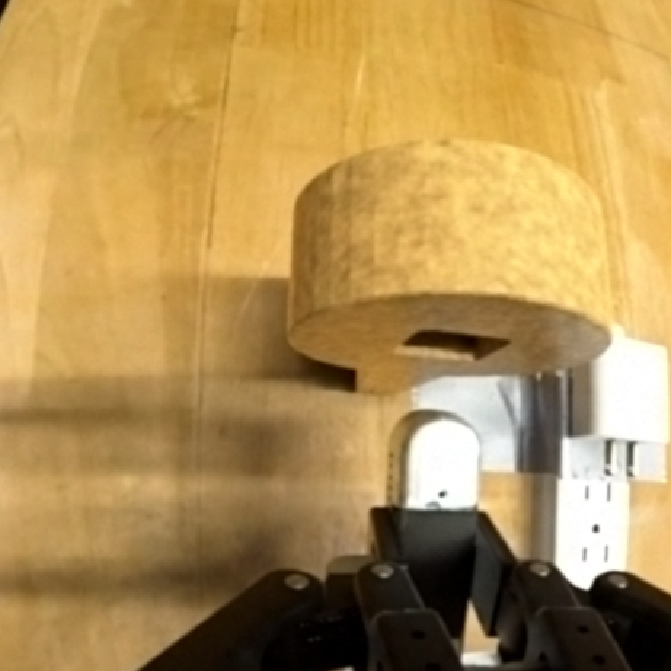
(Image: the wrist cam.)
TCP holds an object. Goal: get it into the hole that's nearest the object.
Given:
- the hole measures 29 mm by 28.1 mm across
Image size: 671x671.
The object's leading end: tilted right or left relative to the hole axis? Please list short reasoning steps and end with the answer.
Leading end at (435, 409)
50 mm back along its center line: (424, 580)
If it were straight, that would be at (431, 587)
The difference has a component of 7.0 px left
At about 3.43 px/mm, that's 7.0 / 3.43 = 2.0 mm
Its back end leans asin(2.0 / 50) = 2° that way, so its leading end points right
Answer: right
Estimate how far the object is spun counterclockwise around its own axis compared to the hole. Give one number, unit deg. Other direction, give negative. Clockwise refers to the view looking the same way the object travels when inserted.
+7
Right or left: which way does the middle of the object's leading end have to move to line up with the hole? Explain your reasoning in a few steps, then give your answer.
Leading end at (435, 409), hole at (450, 346)
Gap along the axis ≈ 18.3 mm
Pushed straight in, it lands at (435, 346)
Its miss has a component of 15.3 px left
Scale that way ≈ 3.52 px/mm
Offset = 15.3 / 3.52 = 4.3 mm
Answer: right
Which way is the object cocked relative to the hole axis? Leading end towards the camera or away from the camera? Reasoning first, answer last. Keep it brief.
If it were straight, the object would be seen about 82° from end-on
It's seen about 91° from end-on
Its back end leans 91 - 82 = 9° away from the camera, so its leading end points towards the camera
Answer: towards
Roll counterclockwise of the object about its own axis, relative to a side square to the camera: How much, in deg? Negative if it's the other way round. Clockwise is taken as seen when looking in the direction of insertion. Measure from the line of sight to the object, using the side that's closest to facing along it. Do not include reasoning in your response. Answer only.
-12
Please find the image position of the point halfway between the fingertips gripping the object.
(424, 538)
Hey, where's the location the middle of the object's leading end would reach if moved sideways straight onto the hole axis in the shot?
(451, 409)
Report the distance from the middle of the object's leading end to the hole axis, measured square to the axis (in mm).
4.4 mm
